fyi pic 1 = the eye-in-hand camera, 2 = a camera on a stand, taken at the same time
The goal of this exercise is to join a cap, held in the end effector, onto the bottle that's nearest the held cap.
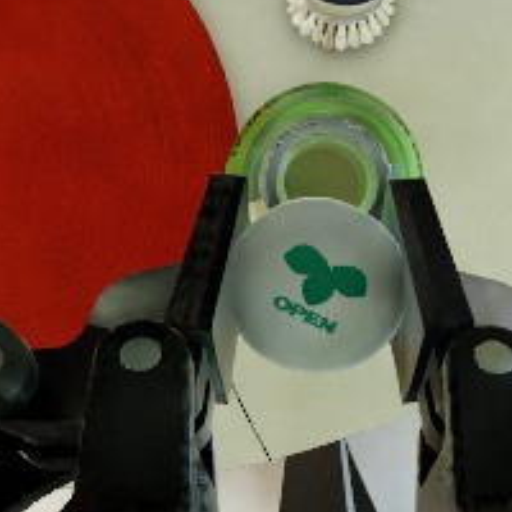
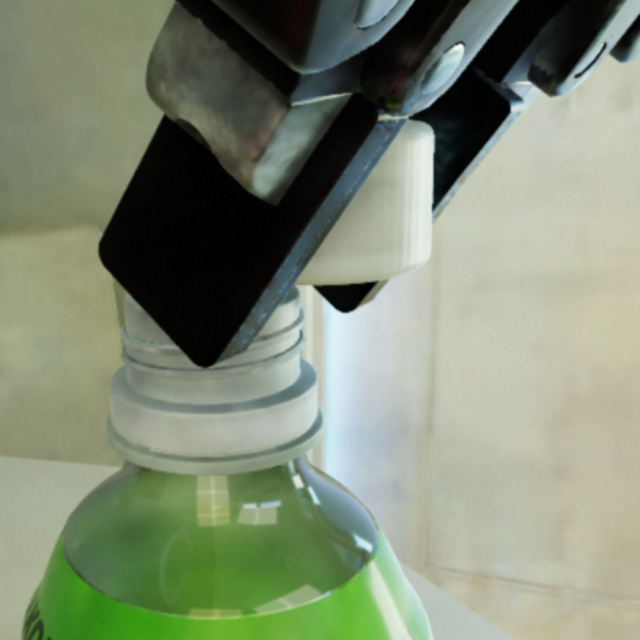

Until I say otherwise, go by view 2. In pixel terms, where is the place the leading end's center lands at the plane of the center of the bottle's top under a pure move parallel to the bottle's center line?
[309, 312]
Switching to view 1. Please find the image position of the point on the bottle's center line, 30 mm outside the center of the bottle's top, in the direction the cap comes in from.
[331, 180]
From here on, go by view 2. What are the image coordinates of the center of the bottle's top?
[211, 291]
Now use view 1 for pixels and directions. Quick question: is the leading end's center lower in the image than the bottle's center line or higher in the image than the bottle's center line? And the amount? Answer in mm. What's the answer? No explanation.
18 mm lower
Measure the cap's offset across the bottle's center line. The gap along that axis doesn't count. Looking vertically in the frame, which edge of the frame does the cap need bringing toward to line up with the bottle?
The top edge
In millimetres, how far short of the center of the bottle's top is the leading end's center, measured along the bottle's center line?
7 mm
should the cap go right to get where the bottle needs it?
yes
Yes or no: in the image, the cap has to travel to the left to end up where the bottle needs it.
No
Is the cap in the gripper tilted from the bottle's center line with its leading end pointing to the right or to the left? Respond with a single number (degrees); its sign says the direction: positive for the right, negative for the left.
-1.2
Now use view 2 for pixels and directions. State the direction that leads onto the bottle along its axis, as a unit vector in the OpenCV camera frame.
[0.04, 0.96, 0.28]
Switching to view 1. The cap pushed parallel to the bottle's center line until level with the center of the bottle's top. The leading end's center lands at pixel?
[315, 267]
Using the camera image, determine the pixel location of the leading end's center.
[315, 273]
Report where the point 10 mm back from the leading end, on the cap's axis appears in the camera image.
[316, 282]
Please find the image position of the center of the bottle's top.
[327, 182]
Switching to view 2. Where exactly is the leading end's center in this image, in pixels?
[309, 261]
